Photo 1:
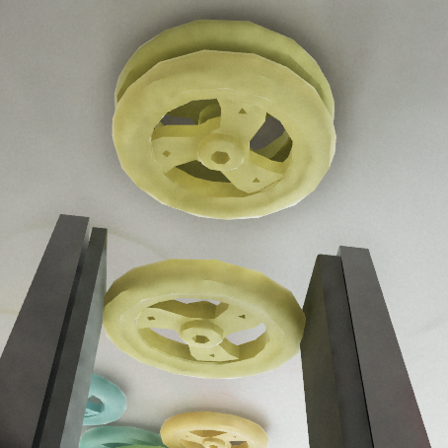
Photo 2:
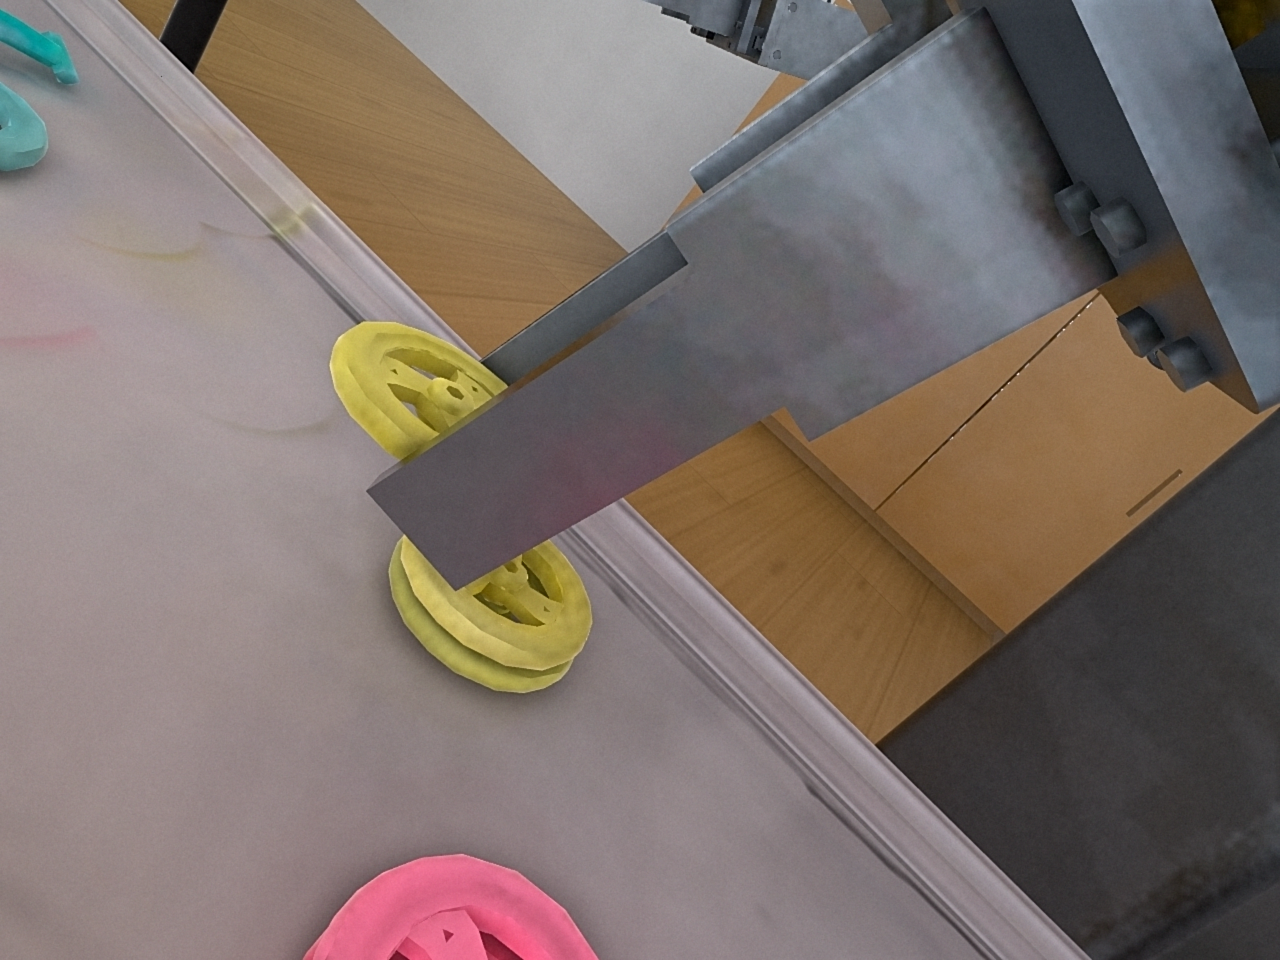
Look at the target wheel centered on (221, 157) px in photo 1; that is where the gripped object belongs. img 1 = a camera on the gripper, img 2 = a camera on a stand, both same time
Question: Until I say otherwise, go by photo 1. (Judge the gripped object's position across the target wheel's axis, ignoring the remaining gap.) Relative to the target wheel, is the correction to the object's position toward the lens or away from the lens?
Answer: Toward the lens

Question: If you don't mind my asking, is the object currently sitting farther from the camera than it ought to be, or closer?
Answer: farther
